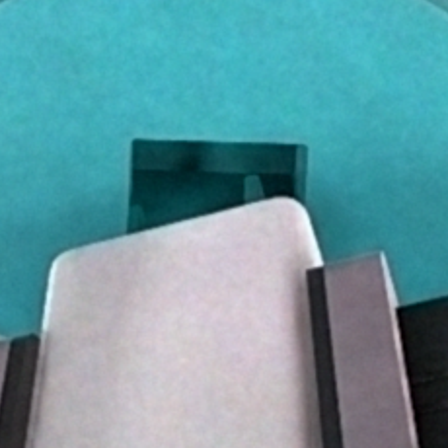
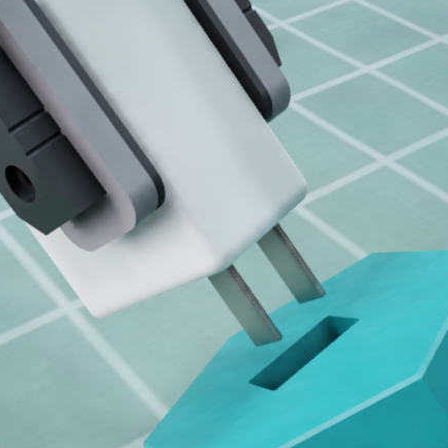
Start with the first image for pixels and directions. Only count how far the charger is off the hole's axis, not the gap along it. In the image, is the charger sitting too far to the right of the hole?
No
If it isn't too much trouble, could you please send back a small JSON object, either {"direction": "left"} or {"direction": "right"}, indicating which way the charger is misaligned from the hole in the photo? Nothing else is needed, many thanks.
{"direction": "left"}
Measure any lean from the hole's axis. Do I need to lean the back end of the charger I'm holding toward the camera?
Yes.
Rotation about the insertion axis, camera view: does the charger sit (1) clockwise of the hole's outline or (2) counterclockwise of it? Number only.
2
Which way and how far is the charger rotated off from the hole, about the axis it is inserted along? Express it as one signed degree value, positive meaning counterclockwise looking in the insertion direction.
+19°
